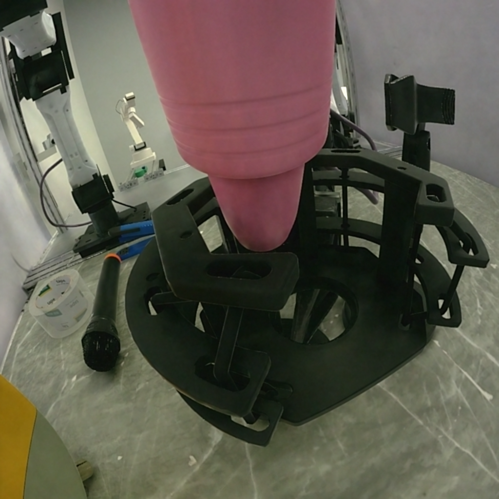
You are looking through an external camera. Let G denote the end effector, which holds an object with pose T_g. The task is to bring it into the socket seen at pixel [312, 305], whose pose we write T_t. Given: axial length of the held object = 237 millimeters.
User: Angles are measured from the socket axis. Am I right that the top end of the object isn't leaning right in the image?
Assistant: No
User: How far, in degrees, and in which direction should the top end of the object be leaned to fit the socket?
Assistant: 5° to the left
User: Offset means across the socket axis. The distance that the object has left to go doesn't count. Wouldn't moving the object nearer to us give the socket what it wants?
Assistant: Yes
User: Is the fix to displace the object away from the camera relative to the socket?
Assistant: No
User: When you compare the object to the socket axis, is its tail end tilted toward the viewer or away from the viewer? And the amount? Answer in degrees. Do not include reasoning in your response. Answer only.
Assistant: toward, 21°
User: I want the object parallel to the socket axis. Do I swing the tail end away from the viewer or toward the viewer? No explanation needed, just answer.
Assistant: away
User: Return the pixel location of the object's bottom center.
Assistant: (262, 231)
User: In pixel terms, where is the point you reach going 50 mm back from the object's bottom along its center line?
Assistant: (243, 68)
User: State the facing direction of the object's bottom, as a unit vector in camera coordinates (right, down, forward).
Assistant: [0.11, 0.55, 0.83]
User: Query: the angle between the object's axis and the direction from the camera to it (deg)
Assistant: 37°
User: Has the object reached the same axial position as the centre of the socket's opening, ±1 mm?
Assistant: no
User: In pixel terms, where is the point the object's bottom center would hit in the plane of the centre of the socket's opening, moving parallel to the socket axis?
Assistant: (274, 293)
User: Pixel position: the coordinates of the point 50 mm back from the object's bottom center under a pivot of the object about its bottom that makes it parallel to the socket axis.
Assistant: (226, 64)
